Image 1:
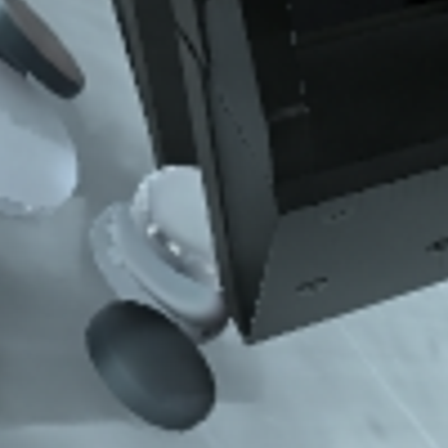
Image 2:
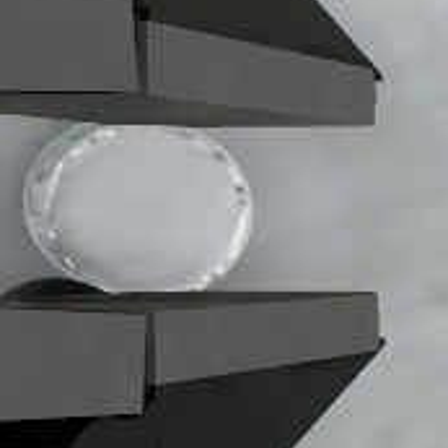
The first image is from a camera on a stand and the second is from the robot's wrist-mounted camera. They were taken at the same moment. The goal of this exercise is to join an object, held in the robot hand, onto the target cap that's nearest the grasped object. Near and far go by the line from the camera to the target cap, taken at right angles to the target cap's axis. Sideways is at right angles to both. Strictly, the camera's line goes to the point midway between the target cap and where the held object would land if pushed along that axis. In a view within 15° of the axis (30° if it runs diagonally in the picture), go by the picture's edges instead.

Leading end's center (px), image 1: [211, 236]
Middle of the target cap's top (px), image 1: [173, 264]
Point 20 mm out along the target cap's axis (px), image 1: [293, 157]
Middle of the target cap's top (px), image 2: [130, 205]
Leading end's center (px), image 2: [153, 209]
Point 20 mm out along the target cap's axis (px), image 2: [181, 225]
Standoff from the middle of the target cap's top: 5.7 mm
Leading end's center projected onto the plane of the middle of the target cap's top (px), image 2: [139, 204]
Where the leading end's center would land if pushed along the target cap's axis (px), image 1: [178, 265]
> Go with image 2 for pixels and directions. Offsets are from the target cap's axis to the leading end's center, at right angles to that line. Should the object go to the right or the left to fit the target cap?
It should go to the left.
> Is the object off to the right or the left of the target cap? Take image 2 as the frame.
It's off to the right.
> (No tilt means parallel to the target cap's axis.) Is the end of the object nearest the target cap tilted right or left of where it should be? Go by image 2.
right
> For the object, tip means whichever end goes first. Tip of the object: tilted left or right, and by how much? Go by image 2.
Right by 17°
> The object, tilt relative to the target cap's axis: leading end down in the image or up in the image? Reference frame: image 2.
Down
